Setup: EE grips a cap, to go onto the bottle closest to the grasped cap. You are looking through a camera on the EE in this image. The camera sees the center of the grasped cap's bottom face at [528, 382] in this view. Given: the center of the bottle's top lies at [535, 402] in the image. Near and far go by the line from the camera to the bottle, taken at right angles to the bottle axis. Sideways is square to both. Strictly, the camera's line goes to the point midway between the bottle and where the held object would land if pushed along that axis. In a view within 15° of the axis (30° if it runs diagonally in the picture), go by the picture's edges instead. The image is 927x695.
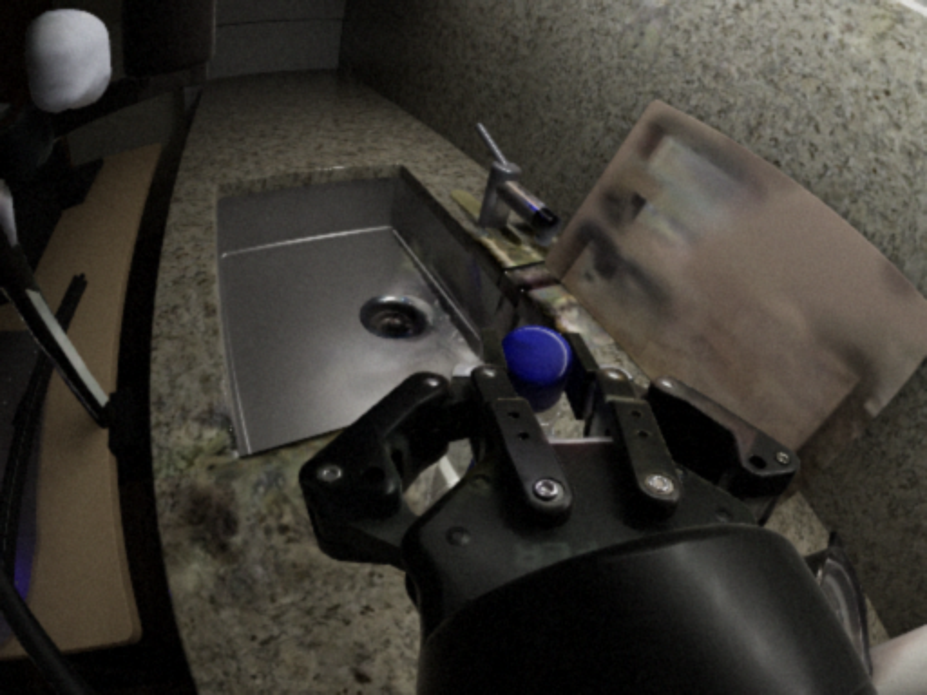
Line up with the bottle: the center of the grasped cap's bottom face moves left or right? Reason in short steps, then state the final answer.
Bottom at [528, 382], bottle at [535, 402]
Gap along the axis ≈ 8.3 mm
Pushed straight on, it lands at [523, 394]
Its miss has a component of 14.6 px left
Scale that way ≈ 2.22 px/mm
Offset = 14.6 / 2.22 = 6.6 mm
Final answer: right

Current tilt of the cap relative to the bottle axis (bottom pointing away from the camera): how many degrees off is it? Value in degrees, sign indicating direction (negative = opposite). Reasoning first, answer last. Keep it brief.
If it were straight, the cap would be seen about 44° from end-on
It's seen about 32° from end-on
Its tail end leans 44 - 32 = 12° closer to the camera, so its bottom points farther from the camera
Final answer: +12
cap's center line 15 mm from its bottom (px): [533, 363]
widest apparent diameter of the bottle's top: 56 px
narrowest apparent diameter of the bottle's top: 41 px
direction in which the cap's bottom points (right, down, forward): [0.00, 0.59, 0.81]
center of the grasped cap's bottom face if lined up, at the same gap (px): [541, 391]
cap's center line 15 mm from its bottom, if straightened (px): [540, 360]
